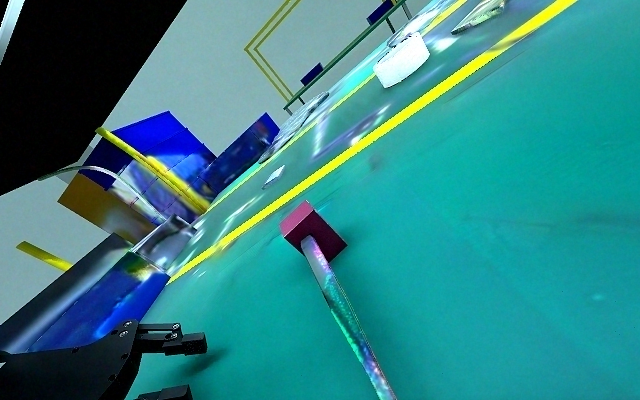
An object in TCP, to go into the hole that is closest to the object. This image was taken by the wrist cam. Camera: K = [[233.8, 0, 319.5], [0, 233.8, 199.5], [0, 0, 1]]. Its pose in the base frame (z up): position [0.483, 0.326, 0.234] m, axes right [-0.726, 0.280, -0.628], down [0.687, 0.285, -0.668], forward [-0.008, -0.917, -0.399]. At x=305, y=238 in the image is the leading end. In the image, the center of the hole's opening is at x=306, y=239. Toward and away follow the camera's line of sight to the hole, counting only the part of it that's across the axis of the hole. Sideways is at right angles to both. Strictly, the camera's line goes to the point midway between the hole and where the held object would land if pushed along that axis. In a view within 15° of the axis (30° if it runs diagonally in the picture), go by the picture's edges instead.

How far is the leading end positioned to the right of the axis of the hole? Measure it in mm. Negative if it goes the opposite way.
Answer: 0
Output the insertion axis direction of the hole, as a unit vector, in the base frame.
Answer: [0.00, -1.00, 0.00]
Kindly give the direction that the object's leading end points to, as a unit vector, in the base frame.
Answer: [-0.01, -1.00, 0.04]
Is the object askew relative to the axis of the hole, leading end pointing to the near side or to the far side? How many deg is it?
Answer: 2° to the near side
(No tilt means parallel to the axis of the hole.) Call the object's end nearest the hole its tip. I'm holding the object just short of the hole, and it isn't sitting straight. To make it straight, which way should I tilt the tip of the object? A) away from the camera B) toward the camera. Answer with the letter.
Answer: A
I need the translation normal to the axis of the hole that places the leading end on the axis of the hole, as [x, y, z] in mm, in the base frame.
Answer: [0.3, 0.0, -1.5]
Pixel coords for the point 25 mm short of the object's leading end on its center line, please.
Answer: x=313, y=254
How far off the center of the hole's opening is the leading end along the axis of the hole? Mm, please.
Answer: 1 mm
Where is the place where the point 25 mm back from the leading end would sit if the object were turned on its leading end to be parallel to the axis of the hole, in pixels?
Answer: x=313, y=253
